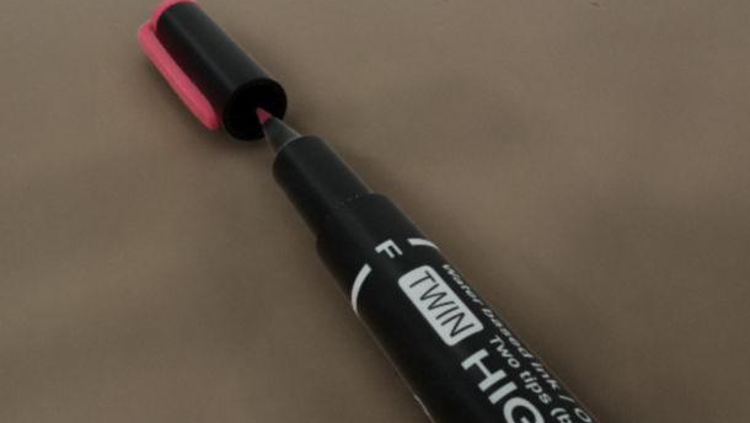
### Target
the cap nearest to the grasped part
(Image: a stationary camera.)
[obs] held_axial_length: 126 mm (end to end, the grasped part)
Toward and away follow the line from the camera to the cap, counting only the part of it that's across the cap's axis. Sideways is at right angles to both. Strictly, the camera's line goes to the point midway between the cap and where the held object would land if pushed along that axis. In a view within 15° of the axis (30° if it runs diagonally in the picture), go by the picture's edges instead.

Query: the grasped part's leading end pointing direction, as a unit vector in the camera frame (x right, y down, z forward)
[-0.38, -0.43, 0.82]

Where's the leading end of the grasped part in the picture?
[258, 109]

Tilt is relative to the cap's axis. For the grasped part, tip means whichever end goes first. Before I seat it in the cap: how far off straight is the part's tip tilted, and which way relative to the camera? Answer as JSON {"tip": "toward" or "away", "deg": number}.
{"tip": "away", "deg": 3.1}

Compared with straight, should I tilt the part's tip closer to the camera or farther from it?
Closer to the camera.

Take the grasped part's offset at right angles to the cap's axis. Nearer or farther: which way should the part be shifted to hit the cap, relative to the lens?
Farther

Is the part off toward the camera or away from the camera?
toward the camera

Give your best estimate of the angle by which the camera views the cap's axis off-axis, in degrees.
37.7°

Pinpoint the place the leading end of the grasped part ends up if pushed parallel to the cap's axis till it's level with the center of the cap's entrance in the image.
[251, 101]

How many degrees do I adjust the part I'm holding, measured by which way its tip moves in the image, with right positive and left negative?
-1.5°

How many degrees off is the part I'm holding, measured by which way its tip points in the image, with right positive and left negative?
1.5°

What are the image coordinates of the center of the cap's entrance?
[255, 110]

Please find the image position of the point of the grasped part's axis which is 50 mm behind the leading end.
[456, 353]
